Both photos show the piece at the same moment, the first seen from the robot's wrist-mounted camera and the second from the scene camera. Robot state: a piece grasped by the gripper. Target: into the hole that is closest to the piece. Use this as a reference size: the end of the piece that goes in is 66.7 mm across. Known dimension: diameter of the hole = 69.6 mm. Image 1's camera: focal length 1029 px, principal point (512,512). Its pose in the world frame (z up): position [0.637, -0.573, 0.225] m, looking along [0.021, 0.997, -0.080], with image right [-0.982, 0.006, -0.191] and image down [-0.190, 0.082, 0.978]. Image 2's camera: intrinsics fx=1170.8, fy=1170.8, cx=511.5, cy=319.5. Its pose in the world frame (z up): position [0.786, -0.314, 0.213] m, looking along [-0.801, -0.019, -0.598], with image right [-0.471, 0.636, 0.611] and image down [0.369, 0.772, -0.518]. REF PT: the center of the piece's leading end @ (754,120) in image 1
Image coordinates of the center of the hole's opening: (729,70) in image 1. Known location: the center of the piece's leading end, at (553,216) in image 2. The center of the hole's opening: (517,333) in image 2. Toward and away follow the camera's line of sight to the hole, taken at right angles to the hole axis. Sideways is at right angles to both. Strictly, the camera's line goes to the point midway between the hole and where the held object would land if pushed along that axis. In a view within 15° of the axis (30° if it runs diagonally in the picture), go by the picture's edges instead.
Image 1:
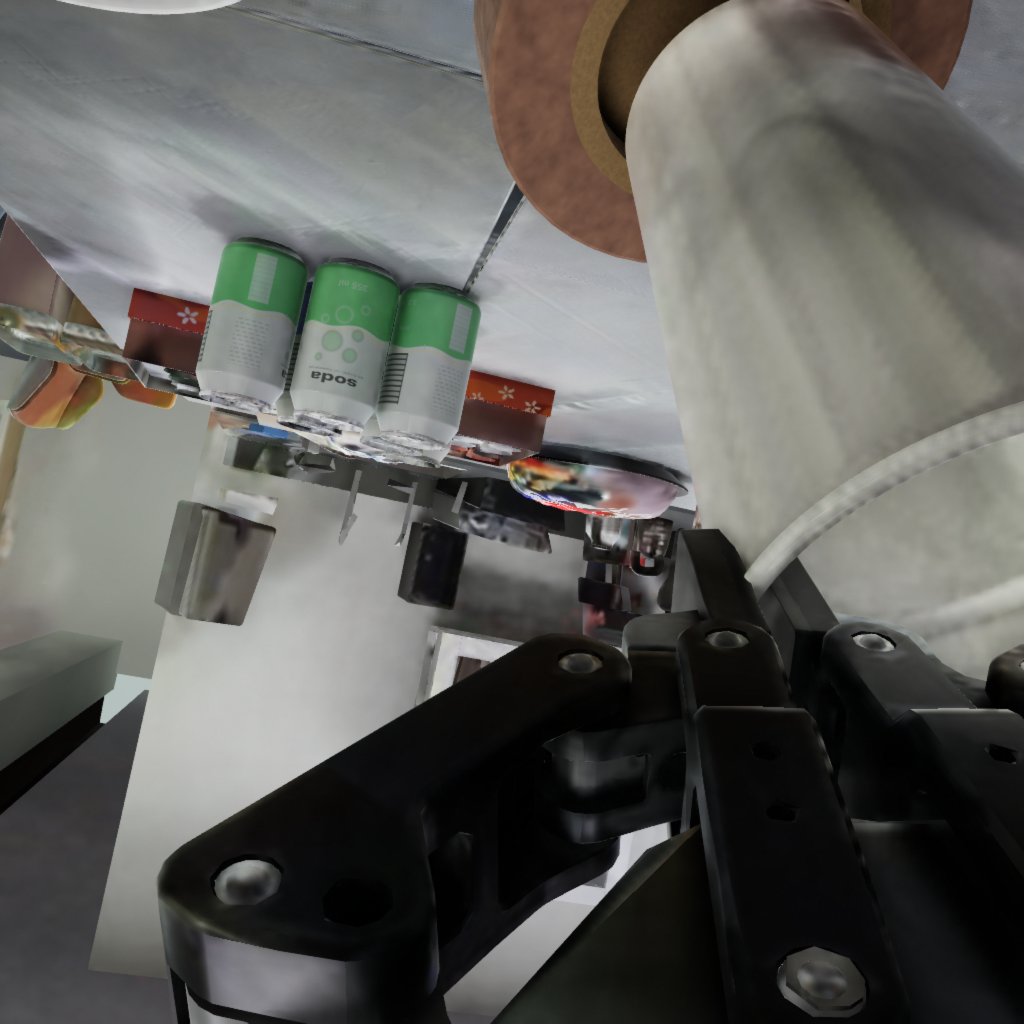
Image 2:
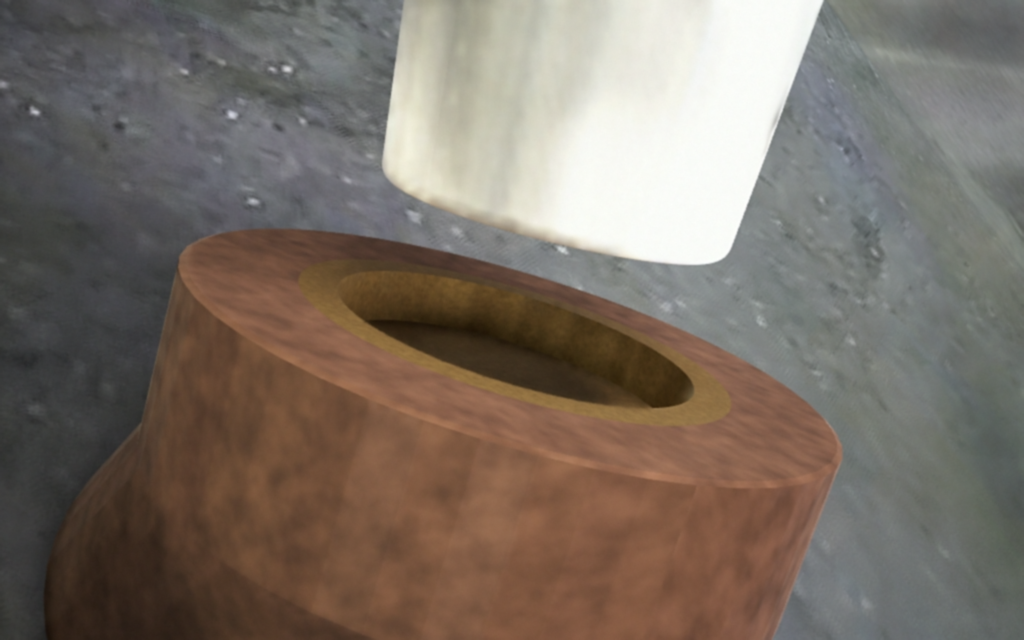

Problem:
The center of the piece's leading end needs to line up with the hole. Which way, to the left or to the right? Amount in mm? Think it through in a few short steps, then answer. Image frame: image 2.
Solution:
Leading end at (553,216), hole at (517,333)
Gap along the axis ≈ 23.2 mm
Pushed straight in, it lands at (517,333)
Its miss has a component of 0.4 px to the right
Scale that way ≈ 5.29 px/mm
Offset = 0.4 / 5.29 = 0.1 mm
=> 0.1 mm left
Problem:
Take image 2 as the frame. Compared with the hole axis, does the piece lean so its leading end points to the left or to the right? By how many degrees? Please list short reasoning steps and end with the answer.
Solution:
Leading end at (553,216)
30 mm back along its center line: (593,54)
If it were straight, that would be at (601,56)
The difference has a component of 8.2 px to the left
At about 5.59 px/mm, that's 8.2 / 5.59 = 1.5 mm
Its tail end leans asin(1.5 / 30) = 3° that way, so its leading end points to the right
=> 3° right
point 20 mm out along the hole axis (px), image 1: (750,113)
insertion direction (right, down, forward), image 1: [-0.14, -0.78, 0.60]
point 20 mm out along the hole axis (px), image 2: (547,232)
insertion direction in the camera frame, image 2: [-0.28, 0.93, 0.23]
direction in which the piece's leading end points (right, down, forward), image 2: [-0.23, 0.94, 0.23]
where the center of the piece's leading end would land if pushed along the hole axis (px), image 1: (729,71)
